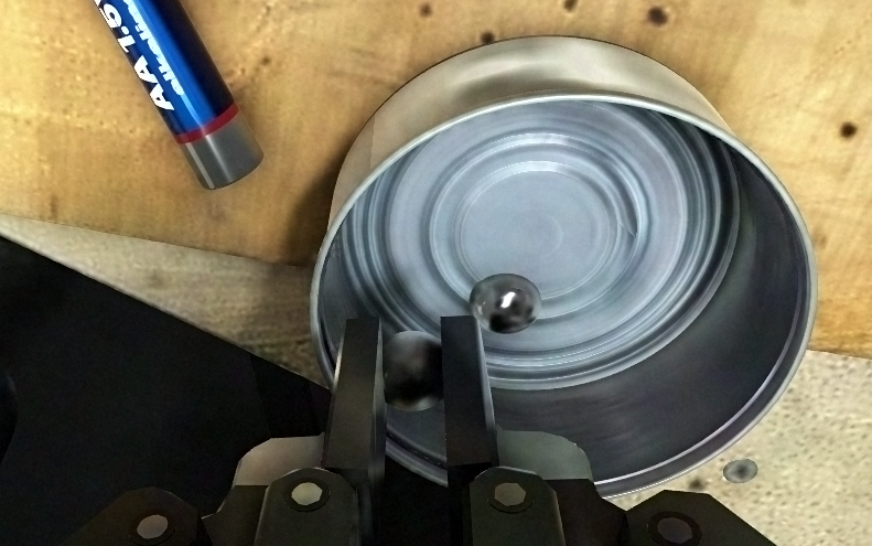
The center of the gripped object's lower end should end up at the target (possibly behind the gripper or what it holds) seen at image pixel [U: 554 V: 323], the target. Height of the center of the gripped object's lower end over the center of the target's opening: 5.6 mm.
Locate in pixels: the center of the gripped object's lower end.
(412, 368)
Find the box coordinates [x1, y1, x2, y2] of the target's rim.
[316, 99, 806, 501]
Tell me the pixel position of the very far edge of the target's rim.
(567, 501)
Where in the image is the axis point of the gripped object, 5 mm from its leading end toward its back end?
(411, 381)
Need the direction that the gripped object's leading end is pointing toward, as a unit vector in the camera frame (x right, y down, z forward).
[0.10, -0.27, 0.96]
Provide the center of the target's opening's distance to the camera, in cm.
16.7 cm
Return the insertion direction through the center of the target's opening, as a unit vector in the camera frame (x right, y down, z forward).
[0.08, -0.45, 0.89]
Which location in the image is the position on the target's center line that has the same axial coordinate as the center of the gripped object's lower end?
(559, 342)
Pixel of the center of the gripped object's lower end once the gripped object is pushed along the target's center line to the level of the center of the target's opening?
(412, 349)
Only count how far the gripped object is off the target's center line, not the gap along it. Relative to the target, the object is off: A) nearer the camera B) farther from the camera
B
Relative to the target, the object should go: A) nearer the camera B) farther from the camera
A
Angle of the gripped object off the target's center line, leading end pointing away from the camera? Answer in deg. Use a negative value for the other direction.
11
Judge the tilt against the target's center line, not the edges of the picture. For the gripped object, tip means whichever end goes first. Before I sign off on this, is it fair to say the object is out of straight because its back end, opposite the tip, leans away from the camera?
No
